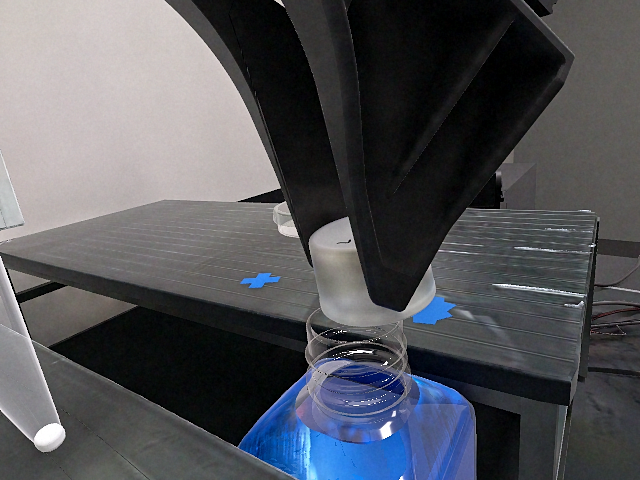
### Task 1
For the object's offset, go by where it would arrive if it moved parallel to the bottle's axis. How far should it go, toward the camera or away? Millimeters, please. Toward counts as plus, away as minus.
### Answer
+4 mm
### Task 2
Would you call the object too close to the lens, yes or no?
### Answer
No
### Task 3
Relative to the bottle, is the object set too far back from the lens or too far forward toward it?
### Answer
Too far back from the lens, 4 mm.
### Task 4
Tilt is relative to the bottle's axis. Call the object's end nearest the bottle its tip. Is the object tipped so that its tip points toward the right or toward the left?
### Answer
Its tip points toward the right.
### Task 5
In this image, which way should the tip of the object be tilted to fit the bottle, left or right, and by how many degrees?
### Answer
Left, 6 degrees
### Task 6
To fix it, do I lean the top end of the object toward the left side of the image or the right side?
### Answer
Right side
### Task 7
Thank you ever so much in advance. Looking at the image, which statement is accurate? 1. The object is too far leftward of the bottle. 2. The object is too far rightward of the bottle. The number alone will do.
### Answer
2
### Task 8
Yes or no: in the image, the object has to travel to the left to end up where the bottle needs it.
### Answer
Yes
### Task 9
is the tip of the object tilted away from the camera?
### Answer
yes
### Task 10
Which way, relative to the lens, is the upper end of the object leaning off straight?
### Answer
Toward the lens
